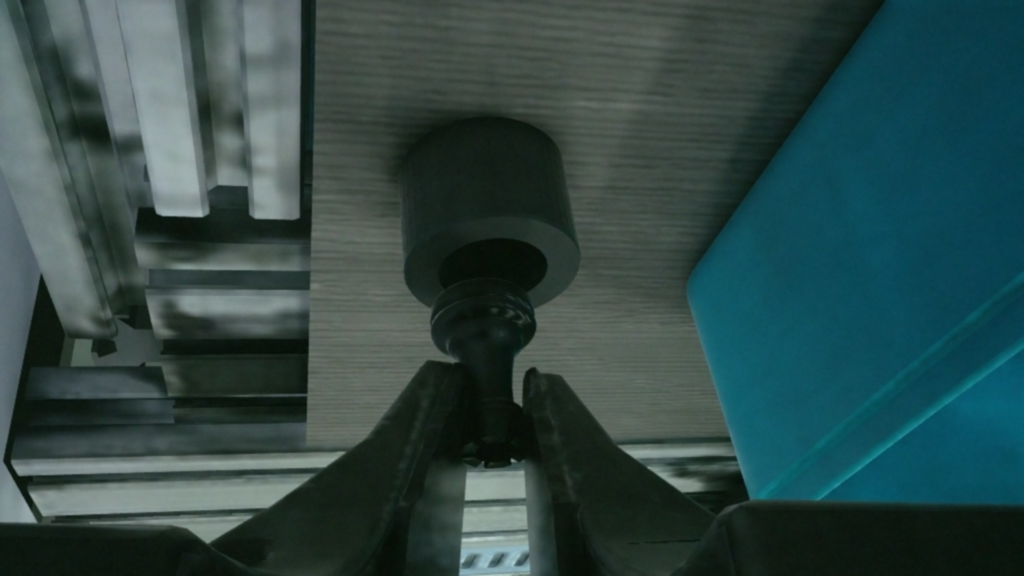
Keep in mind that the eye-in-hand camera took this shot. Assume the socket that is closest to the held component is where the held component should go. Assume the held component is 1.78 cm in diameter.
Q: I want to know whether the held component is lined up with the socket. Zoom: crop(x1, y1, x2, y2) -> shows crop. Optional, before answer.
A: crop(290, 160, 660, 530)
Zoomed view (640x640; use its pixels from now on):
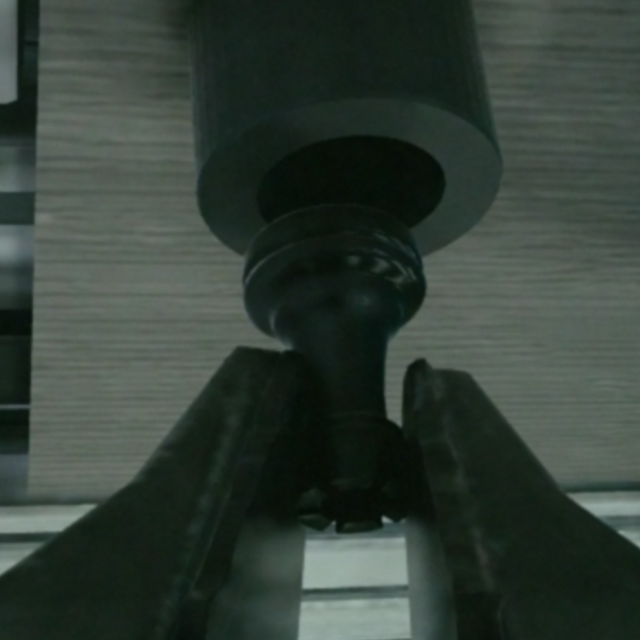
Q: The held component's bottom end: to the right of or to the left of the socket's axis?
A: left
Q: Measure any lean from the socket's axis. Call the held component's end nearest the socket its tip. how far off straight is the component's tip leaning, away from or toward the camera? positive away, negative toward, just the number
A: +3°
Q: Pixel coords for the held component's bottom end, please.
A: [330, 255]
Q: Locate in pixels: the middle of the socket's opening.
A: [351, 193]
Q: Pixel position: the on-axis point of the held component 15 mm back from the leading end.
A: [344, 386]
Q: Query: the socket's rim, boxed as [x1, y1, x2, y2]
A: [256, 135, 445, 245]
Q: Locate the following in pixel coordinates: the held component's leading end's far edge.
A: [337, 304]
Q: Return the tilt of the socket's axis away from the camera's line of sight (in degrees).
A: 55°
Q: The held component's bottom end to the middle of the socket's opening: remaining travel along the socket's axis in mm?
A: 7.7 mm
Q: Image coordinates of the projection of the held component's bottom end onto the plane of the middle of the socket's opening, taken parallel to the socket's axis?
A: [323, 191]
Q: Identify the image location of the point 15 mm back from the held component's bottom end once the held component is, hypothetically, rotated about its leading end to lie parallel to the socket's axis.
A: [345, 390]
